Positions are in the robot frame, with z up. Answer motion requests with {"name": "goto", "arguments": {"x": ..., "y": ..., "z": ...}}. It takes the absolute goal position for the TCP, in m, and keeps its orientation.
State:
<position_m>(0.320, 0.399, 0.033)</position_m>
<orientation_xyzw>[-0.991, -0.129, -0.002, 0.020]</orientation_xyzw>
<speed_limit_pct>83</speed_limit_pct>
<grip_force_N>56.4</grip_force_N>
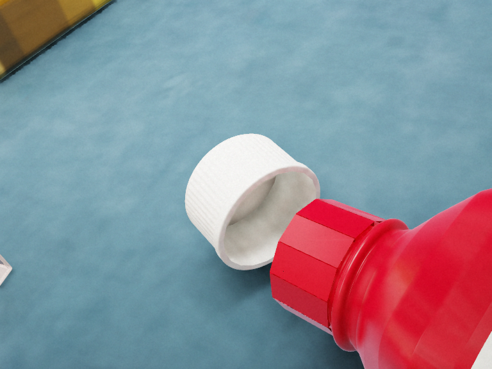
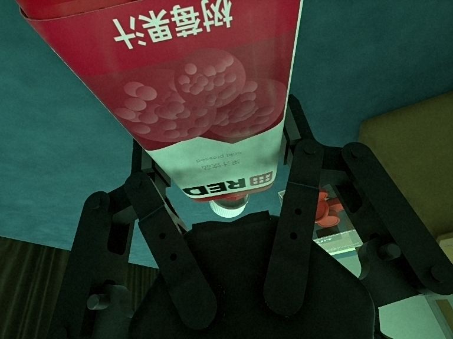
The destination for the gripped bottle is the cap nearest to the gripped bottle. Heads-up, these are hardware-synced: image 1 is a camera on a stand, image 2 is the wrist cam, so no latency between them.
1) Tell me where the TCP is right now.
(0.320, 0.399, 0.033)
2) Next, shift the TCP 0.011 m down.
{"name": "goto", "arguments": {"x": 0.320, "y": 0.399, "z": 0.022}}
